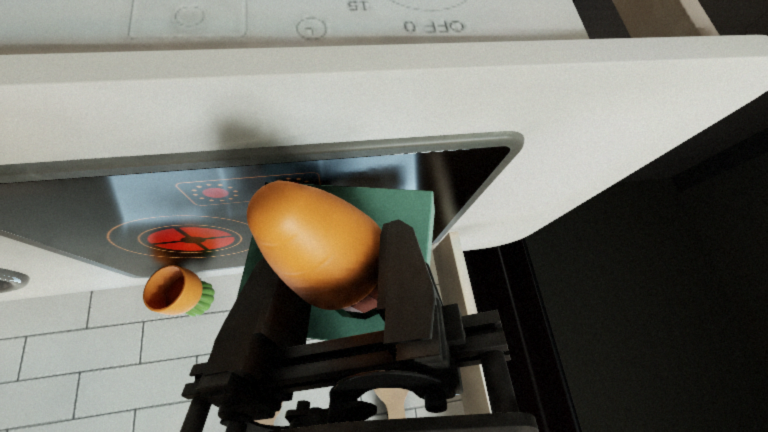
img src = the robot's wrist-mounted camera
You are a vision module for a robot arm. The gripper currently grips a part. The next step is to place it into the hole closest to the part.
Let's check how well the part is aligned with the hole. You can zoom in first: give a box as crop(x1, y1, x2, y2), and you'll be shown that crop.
crop(250, 160, 520, 430)
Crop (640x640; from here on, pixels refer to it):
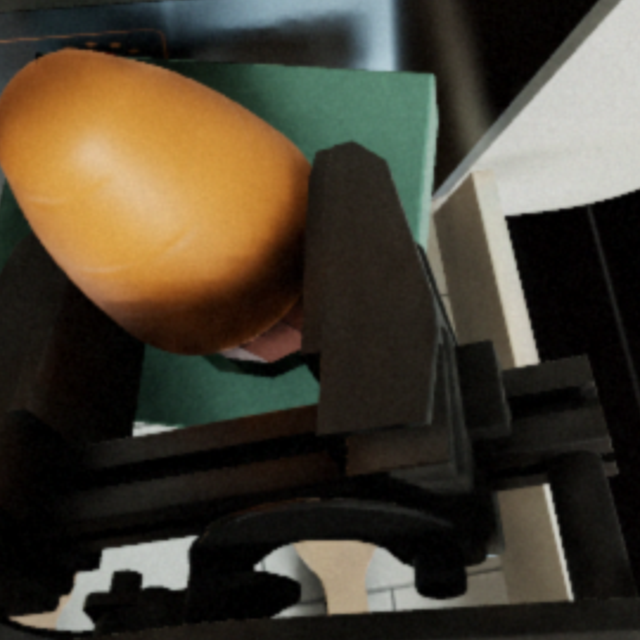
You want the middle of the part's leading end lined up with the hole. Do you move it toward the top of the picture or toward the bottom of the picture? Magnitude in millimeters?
Up, 0.9 mm
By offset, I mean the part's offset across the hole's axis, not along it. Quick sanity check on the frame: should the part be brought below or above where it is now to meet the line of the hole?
Above
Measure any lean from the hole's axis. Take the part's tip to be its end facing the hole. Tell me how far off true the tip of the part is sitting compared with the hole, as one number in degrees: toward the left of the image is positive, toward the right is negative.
-8.8°
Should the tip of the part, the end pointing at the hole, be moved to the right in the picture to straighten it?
No
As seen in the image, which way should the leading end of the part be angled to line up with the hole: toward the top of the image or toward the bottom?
top
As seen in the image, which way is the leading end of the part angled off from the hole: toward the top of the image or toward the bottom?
bottom
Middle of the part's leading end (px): (265, 270)
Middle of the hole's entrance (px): (261, 268)
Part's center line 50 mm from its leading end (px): (119, 154)
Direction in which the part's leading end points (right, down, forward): [0.31, 0.43, 0.85]
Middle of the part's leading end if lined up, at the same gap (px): (257, 265)
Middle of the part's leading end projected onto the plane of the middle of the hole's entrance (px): (269, 273)
